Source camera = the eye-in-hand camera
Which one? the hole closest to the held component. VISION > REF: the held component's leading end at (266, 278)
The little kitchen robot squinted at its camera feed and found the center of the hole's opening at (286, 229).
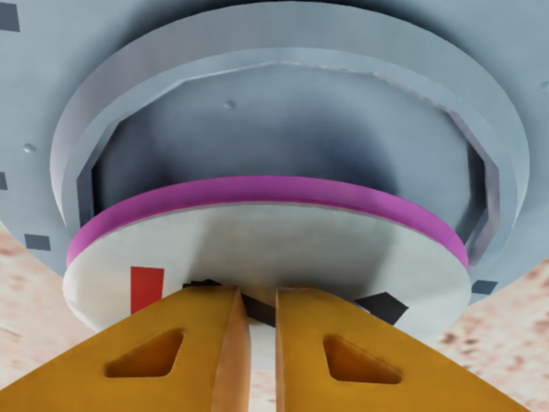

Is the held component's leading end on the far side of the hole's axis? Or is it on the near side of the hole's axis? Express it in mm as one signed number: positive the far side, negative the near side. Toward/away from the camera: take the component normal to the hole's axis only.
1.8
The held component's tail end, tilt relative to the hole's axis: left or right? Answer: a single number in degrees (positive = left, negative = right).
-0.7
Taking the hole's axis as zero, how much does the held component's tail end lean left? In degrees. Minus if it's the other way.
-0.7
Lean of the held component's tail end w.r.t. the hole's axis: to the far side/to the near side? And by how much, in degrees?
Far side, 10.6 degrees
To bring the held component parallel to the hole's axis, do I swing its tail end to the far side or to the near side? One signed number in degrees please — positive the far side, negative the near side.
-10.6
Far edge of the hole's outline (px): (283, 336)
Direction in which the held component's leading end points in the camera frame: [0.01, -0.89, 0.45]
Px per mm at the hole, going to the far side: 6.1
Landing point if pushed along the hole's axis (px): (267, 240)
